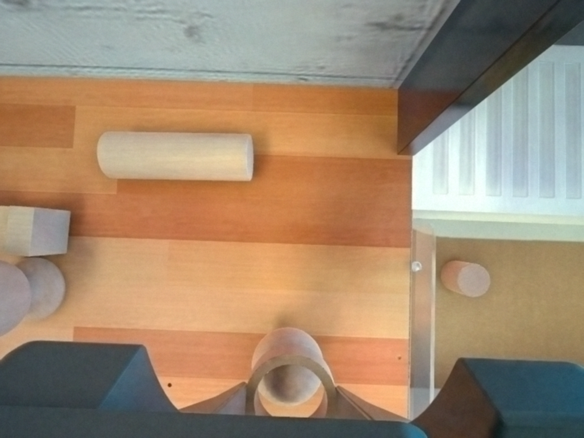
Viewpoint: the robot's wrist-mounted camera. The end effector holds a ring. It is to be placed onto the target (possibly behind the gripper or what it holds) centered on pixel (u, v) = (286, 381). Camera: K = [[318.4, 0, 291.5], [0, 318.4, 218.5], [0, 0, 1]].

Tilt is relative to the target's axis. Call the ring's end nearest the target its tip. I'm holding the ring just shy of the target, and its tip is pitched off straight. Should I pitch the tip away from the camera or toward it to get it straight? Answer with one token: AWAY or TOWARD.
TOWARD
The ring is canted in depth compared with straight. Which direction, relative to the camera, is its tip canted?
Away from the camera
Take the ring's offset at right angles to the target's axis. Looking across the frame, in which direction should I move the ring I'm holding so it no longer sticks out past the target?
To the left.
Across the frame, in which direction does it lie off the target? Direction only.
right
